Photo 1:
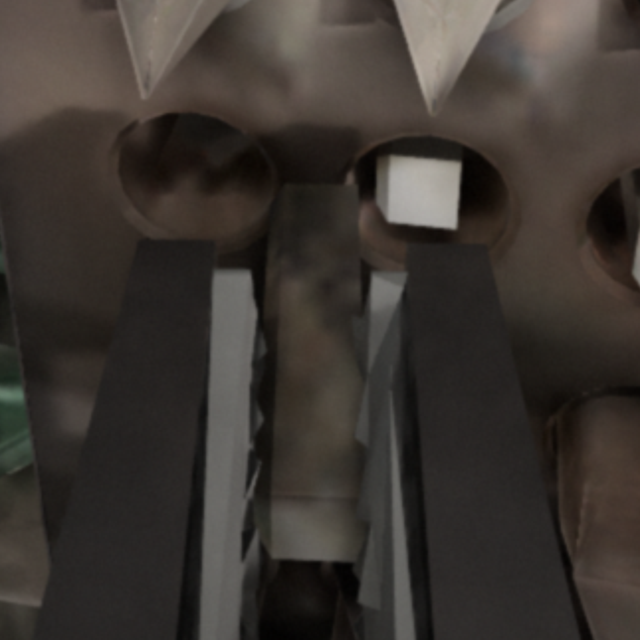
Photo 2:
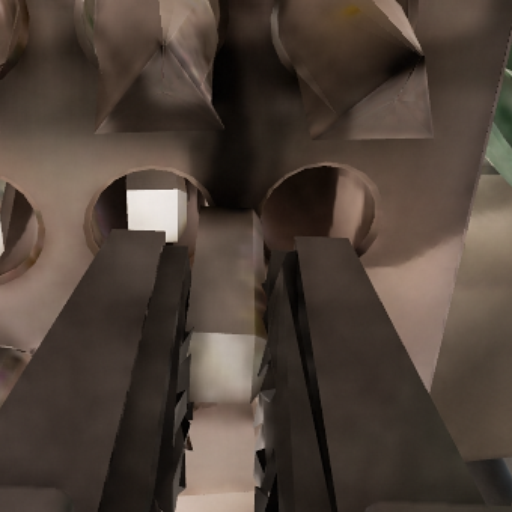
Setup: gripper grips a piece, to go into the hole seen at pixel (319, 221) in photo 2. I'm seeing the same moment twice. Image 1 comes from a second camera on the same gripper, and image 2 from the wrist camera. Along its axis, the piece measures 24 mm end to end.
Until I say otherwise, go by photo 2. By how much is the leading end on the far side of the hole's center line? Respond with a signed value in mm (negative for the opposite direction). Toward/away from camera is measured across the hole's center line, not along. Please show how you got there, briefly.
Photo 2: leading end at (230, 235), hole at (319, 221)
Photo 1: leading end at (313, 215), hole at (192, 184)
Let g be the gap along the axis, d the offset away from photo 2's camera, and s the offset to the right in photo 2
s ≈ -8.8 mm
In photo 2 it looks -2.2 mm out along the axis: 0.54 g + 0.84 d + 0.08 s = -2.2
In photo 1 it looks -1.2 mm out along the axis: 0.64 g - 0.58 d + 0.5 s = -1.2
Solving: g = 2.1 mm, d = -3.2 mm
Answer: -3.2

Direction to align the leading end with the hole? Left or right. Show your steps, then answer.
Leading end at (230, 235), hole at (319, 221)
Gap along the axis ≈ 2.1 mm
Pushed straight in, it lands at (227, 224)
Its miss has a component of 87.8 px left
Scale that way ≈ 9.99 px/mm
Offset = 87.8 / 9.99 = 8.8 mm
Answer: right

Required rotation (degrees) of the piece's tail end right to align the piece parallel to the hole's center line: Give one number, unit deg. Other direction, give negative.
6

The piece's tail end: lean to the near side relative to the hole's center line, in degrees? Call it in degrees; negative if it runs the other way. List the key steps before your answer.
Leading end at (230, 235)
20 mm back along its center line: (225, 343)
If it were straight, that would be at (262, 365)
The difference has a component of 29.9 px to the near side
At about 10.12 px/mm, that's 29.9 / 10.12 = 3.0 mm
Its tail end leans asin(3.0 / 20) = 9° that way, so its leading end points to the far side
Answer: 9
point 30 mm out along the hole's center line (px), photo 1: (46, 535)
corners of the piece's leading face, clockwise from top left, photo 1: (270, 183), (358, 184), (355, 247), (271, 245)
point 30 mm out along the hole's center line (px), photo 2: (409, 427)
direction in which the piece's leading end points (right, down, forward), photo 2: [0.02, -0.45, 0.89]
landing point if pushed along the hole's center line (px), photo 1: (318, 197)
